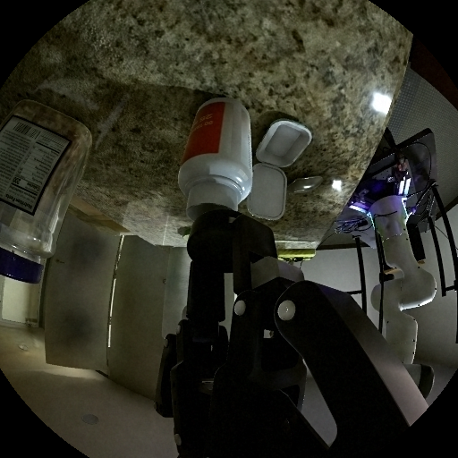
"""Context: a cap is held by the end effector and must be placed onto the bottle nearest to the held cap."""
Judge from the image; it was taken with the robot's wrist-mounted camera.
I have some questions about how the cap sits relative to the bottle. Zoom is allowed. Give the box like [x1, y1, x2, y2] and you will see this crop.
[150, 170, 280, 300]
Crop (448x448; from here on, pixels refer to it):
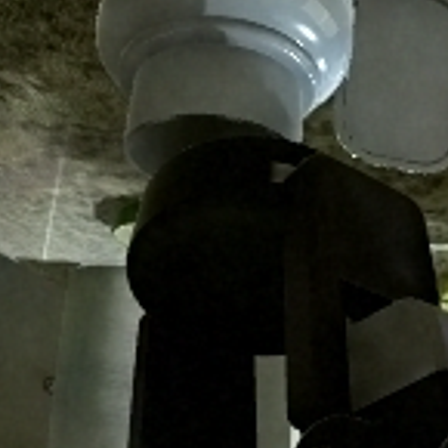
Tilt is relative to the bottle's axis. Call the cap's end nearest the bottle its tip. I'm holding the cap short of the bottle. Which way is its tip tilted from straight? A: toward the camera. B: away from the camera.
B
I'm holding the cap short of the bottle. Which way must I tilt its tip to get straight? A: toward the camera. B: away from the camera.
A
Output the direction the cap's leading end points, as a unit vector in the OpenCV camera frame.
[0.05, -0.71, 0.71]
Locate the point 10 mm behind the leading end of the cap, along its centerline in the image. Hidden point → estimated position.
(253, 271)
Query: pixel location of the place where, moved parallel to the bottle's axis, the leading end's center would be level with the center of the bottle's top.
(261, 162)
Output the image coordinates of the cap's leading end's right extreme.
(373, 237)
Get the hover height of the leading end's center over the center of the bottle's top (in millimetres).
12
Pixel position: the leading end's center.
(257, 225)
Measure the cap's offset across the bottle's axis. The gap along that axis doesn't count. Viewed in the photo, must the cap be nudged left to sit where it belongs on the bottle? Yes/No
Yes
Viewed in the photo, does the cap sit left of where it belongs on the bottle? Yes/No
No
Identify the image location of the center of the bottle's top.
(211, 159)
